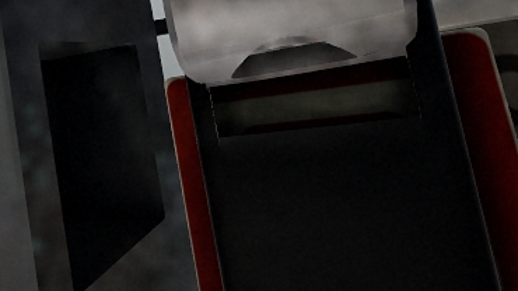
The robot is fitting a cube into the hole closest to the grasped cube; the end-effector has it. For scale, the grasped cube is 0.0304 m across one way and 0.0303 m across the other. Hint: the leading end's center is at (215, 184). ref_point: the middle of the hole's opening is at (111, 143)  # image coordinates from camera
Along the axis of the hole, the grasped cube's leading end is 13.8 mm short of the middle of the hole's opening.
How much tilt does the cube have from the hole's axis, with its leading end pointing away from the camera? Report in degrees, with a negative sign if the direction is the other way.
-1
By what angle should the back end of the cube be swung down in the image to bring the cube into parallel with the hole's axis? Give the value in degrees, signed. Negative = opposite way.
1
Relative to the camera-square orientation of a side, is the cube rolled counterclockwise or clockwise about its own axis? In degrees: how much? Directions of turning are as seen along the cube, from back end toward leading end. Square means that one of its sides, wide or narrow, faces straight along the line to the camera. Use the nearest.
counterclockwise, 10°
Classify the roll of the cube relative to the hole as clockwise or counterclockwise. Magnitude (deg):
clockwise, 3°
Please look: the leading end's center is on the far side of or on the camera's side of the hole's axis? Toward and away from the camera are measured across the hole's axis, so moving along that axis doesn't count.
far side
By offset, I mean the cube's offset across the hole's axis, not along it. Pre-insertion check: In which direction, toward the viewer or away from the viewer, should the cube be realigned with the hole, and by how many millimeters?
Toward the viewer, 4.2 mm
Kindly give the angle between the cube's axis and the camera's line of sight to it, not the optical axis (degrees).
75°
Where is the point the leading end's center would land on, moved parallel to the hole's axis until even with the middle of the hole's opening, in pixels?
(127, 187)
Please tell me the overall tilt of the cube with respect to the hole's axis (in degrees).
1°
